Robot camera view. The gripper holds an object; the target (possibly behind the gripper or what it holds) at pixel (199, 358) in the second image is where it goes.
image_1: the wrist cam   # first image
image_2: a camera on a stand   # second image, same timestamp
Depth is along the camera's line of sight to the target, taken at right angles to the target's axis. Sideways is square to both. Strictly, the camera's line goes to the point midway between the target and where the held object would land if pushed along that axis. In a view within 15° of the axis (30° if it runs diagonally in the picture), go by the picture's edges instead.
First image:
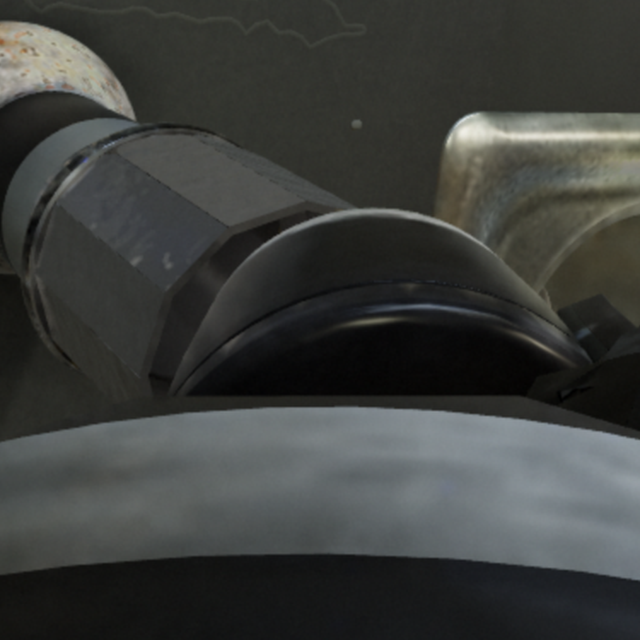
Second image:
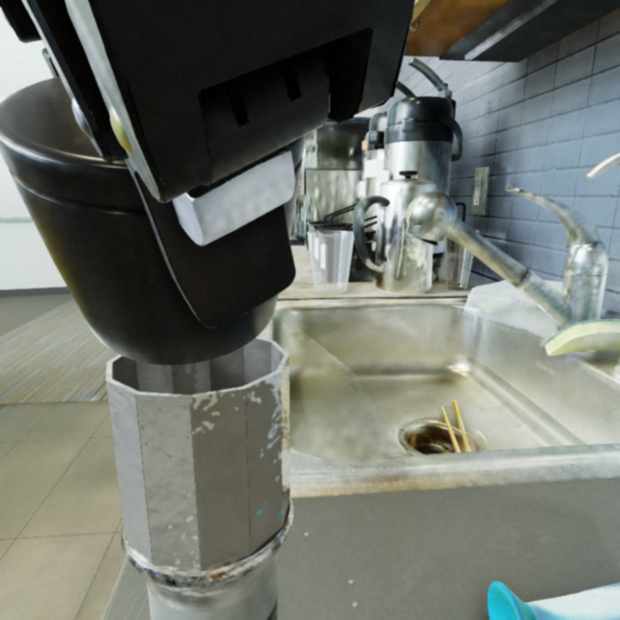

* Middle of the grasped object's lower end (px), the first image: (372,371)
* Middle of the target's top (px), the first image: (293,356)
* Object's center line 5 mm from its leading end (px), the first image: (373,386)
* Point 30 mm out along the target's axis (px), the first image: (397,434)
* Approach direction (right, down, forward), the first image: [-0.57, -0.31, 0.76]
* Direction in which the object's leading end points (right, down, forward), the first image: [-0.12, -0.33, 0.93]
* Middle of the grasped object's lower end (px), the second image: (186,298)
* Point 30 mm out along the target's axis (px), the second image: (193,250)
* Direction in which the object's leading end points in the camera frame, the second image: [-0.09, 0.74, 0.67]
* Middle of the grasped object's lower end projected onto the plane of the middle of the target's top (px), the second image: (190,353)
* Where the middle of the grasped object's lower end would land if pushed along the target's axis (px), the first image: (318,333)
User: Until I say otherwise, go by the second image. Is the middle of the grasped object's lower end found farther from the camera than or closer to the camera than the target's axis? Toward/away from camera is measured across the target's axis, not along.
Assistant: Farther
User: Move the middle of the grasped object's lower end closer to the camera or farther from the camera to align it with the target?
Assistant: Closer
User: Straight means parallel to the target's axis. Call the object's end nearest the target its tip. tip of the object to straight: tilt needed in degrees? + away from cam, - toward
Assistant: -28°
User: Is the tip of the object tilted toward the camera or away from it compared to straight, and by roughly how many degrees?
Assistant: Away from the camera, 28°
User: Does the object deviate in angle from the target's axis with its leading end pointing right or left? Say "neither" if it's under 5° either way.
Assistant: neither
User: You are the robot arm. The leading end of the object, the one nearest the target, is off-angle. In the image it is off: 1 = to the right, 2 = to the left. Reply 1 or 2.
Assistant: 1
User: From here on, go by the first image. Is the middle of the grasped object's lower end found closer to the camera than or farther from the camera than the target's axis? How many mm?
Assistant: 1.3 mm farther
